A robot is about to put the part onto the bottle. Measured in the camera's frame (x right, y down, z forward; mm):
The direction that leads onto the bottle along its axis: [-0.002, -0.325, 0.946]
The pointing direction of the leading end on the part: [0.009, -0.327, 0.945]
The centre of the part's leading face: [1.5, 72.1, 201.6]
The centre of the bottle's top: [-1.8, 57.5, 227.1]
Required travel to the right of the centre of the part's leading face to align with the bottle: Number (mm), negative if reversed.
-3.2

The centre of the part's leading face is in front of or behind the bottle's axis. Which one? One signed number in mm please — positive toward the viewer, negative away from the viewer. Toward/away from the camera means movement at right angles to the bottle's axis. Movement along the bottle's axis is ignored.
-5.5

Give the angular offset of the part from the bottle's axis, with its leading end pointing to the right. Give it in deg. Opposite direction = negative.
+1
